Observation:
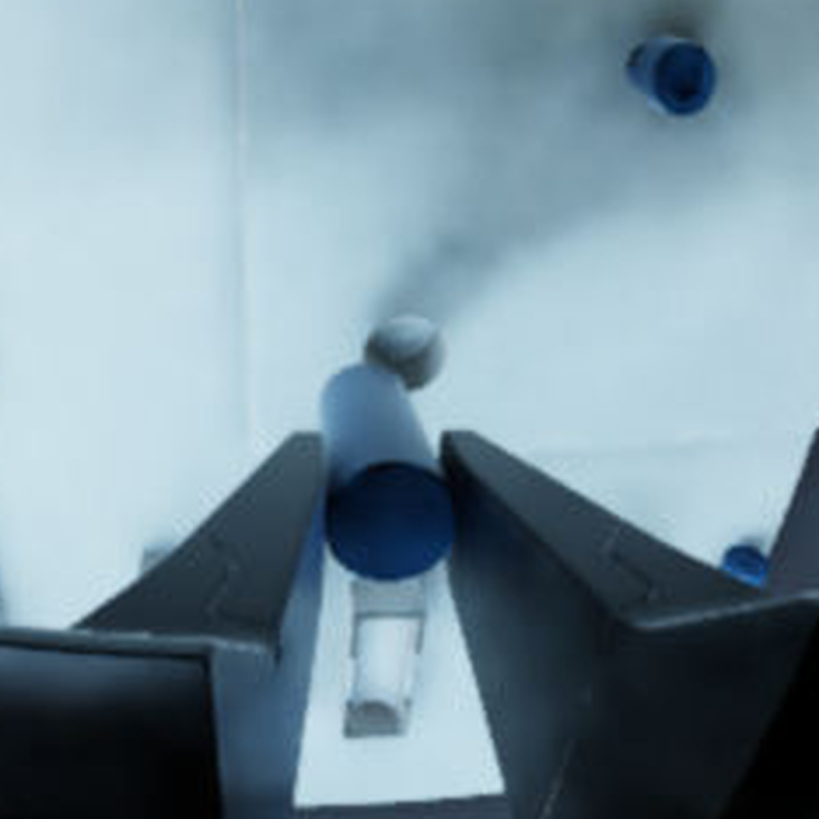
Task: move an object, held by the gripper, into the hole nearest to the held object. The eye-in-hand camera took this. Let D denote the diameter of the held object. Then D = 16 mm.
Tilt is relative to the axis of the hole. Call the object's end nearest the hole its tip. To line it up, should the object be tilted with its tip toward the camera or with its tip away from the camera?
Tilt it 15° with its tip toward the camera.

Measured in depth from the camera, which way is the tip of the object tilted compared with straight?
Away from the camera

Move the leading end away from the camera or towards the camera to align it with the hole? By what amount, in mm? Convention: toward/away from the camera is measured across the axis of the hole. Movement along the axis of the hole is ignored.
away, 2.9 mm

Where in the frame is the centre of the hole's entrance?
[405, 355]

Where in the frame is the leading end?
[363, 407]

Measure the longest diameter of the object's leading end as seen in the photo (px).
92 px

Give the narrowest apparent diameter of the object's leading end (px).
87 px

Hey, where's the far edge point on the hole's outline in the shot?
[413, 391]

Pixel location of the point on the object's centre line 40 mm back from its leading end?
[385, 496]

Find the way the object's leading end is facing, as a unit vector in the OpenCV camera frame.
[0.03, -0.15, 0.99]

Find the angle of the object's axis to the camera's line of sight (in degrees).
17°

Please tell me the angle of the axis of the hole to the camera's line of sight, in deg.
29°

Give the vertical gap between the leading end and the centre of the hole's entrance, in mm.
19.4 mm

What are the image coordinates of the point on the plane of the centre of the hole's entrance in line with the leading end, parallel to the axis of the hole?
[354, 355]

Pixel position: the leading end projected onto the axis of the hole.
[420, 407]

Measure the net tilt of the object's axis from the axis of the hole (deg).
15°
